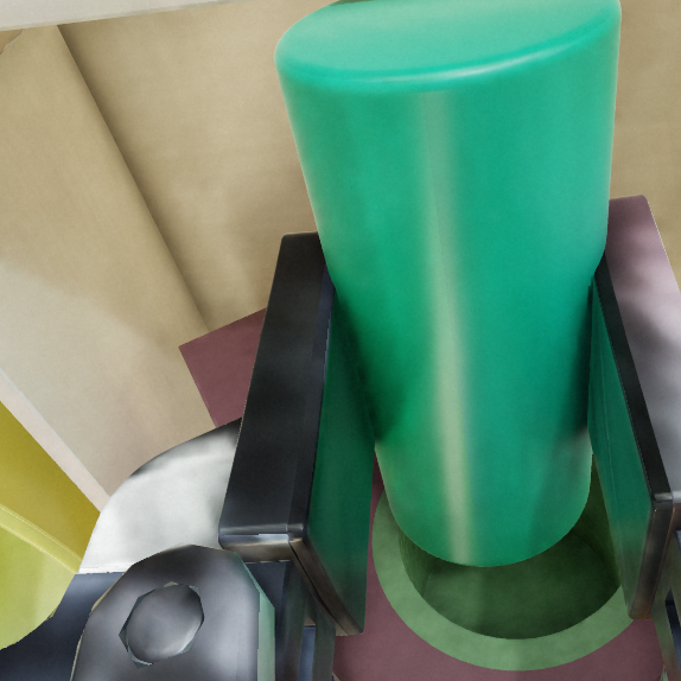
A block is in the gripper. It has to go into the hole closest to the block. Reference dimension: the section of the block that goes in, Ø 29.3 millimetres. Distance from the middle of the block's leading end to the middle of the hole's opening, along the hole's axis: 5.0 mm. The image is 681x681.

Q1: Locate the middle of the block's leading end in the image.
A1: (487, 480)
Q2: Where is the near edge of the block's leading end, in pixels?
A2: (492, 570)
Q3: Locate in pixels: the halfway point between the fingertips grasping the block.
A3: (469, 280)
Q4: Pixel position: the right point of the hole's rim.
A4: (633, 514)
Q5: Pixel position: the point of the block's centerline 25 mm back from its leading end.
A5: (470, 348)
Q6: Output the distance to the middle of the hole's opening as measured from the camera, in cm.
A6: 9.8 cm
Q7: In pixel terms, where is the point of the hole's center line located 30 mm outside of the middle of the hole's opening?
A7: (506, 382)
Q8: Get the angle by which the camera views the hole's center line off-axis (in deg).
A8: 31
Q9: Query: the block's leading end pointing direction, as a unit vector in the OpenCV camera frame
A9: [0.13, 0.73, 0.67]
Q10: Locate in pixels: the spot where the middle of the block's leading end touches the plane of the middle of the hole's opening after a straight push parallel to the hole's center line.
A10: (489, 499)
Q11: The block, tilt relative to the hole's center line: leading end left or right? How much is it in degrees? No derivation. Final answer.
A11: 1° right
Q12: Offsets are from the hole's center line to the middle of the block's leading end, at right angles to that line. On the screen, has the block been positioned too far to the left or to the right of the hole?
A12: It has been positioned too far to the left.
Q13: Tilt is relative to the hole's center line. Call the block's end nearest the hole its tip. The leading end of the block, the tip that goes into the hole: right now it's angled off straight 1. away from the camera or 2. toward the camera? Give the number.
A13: 2
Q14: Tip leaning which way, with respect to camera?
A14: Toward the camera.
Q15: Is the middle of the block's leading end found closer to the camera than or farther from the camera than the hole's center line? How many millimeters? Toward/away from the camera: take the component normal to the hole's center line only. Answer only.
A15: 4.0 mm farther
